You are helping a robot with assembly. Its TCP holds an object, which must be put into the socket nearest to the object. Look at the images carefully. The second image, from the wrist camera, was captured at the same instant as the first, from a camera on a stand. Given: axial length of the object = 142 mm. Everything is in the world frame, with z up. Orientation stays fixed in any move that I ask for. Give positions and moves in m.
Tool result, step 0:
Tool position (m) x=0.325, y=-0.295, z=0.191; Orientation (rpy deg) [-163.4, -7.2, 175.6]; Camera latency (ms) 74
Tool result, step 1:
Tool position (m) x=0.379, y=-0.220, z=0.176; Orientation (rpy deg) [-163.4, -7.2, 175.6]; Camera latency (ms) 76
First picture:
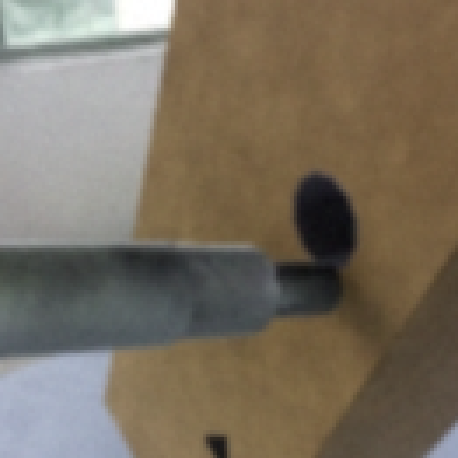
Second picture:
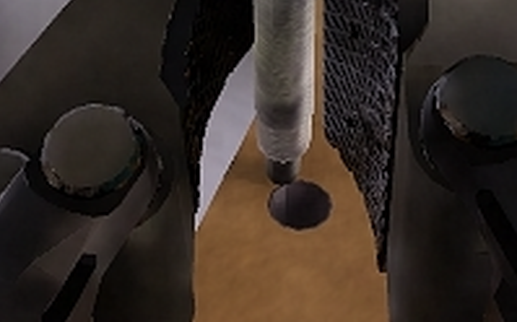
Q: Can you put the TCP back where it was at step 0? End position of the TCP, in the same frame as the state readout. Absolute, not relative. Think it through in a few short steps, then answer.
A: Now at x=0.379, y=-0.220, z=0.176
Move by x=-0.054, y=-0.075, z=0.015
x: 0.379 - 0.054 = 0.325
y: -0.220 - 0.075 = -0.295
z: 0.176 + 0.015 = 0.191
So: x=0.325, y=-0.295, z=0.191

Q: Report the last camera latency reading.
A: 76 ms

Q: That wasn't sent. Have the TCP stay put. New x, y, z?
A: x=0.379, y=-0.220, z=0.176
